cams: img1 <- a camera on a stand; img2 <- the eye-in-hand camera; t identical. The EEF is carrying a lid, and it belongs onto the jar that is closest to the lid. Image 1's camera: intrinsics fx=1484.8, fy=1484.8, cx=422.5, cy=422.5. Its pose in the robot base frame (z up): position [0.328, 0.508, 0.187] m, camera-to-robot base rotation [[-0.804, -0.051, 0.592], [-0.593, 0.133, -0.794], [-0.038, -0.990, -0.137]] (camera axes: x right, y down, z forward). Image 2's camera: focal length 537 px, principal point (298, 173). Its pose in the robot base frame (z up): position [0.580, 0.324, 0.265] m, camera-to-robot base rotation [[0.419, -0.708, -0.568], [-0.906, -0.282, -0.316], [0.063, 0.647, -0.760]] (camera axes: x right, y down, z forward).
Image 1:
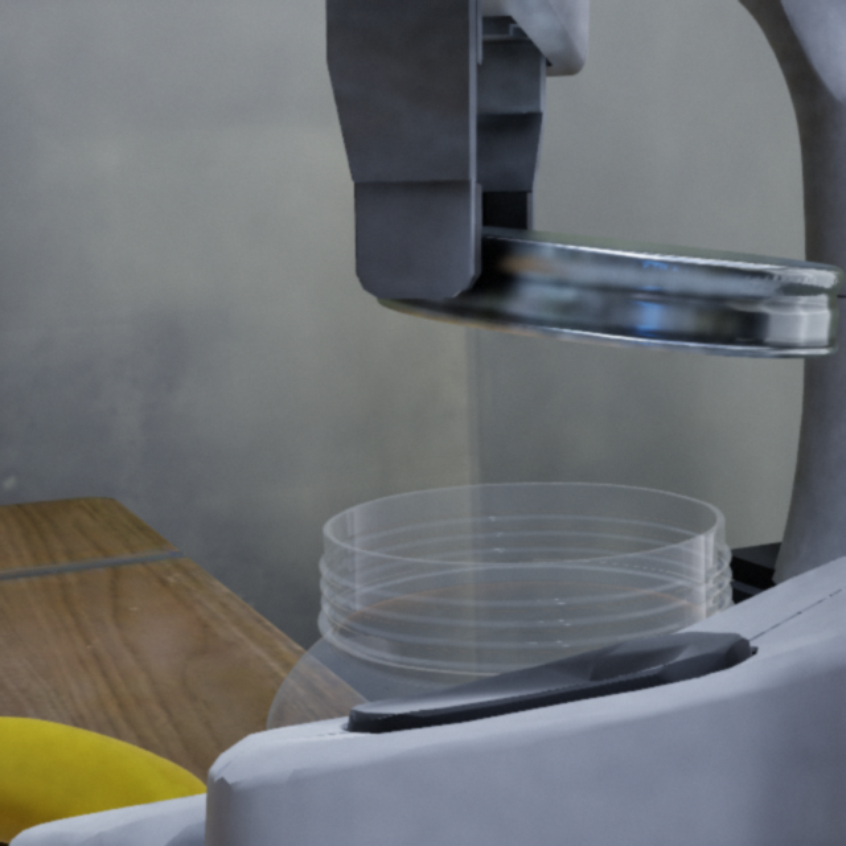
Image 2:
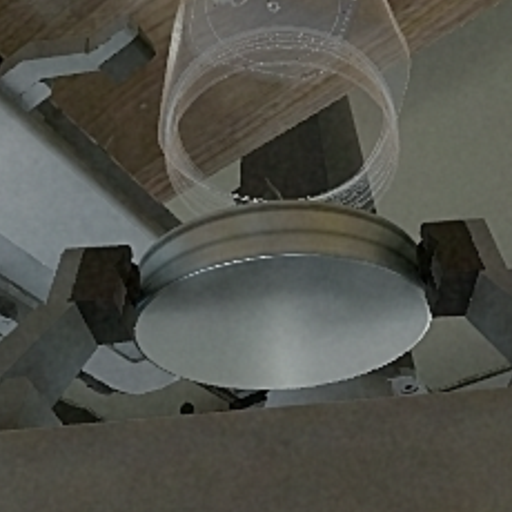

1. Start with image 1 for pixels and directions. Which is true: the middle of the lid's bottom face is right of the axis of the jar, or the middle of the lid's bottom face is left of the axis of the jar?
right

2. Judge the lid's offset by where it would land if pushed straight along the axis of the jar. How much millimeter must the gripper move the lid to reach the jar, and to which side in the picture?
16.1 mm to the left

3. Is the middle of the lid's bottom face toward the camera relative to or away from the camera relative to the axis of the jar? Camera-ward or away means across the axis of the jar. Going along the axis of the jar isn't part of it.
toward

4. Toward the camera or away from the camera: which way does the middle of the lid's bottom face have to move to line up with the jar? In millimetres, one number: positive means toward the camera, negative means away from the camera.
-4.6
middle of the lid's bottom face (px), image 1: (603, 324)
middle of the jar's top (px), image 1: (521, 517)
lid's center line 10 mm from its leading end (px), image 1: (609, 270)
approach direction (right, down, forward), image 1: [0.04, 0.99, 0.14]
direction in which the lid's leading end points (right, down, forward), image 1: [-0.10, 0.98, 0.16]
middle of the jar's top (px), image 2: (284, 164)
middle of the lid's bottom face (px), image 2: (281, 287)
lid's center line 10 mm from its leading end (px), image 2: (283, 319)
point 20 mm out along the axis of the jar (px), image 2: (287, 207)
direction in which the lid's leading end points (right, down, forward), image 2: [-0.07, -0.75, 0.66]
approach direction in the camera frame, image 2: [-0.06, -0.65, 0.76]
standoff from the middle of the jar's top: 36.8 mm
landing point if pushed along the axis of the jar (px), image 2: (277, 202)
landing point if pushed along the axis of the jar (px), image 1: (607, 521)
